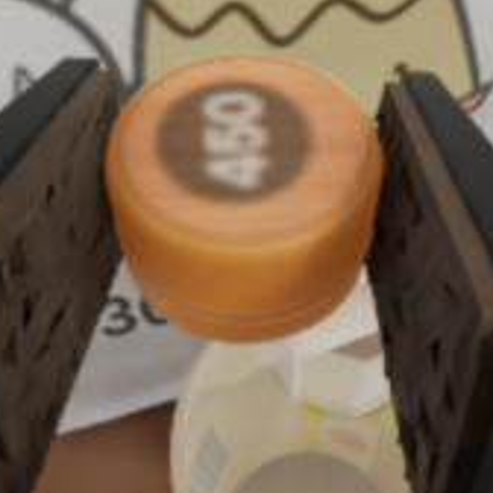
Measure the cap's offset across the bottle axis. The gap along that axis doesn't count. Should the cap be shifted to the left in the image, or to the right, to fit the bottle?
It should be shifted to the right.

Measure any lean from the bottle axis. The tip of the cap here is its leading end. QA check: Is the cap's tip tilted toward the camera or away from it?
The tip is tilted 4° away from the camera.
